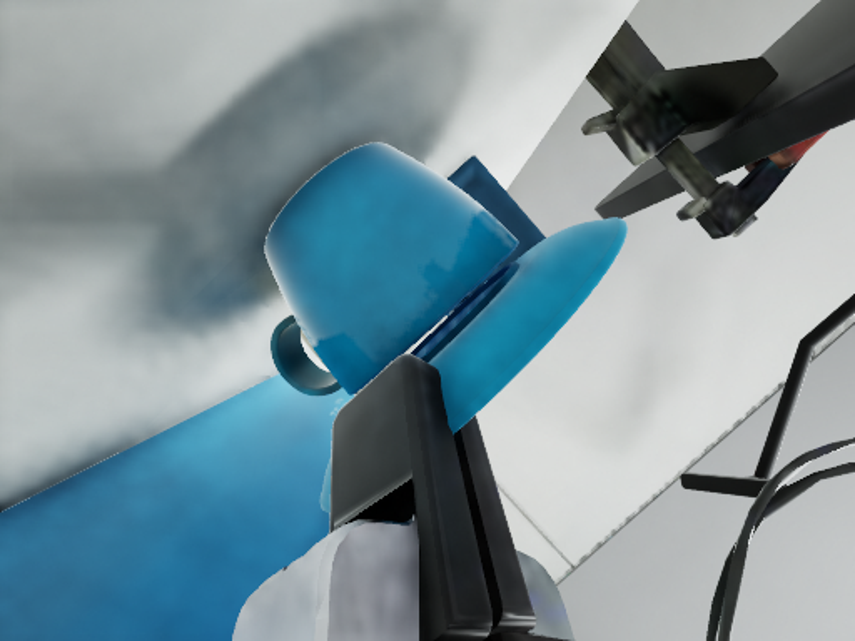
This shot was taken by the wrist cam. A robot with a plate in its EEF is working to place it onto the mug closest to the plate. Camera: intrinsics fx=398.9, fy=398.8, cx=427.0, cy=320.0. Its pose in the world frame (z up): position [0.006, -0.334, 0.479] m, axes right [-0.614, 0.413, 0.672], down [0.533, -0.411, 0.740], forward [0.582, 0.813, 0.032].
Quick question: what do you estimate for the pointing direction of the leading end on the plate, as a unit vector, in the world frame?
[0.03, 0.00, -1.00]
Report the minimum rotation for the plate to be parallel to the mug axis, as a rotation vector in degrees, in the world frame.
[0, 2, 0]
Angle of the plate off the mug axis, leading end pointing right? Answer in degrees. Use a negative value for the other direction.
-1.6
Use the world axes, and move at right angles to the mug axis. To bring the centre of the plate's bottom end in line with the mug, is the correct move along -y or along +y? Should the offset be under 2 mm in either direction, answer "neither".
neither
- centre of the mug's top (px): (434, 318)
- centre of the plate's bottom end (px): (439, 330)
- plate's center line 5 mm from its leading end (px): (452, 344)
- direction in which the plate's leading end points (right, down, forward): [-0.69, -0.72, -0.02]
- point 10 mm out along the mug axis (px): (459, 346)
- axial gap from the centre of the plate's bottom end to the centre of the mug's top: 3 mm
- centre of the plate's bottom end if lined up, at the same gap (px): (442, 327)
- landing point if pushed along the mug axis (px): (431, 321)
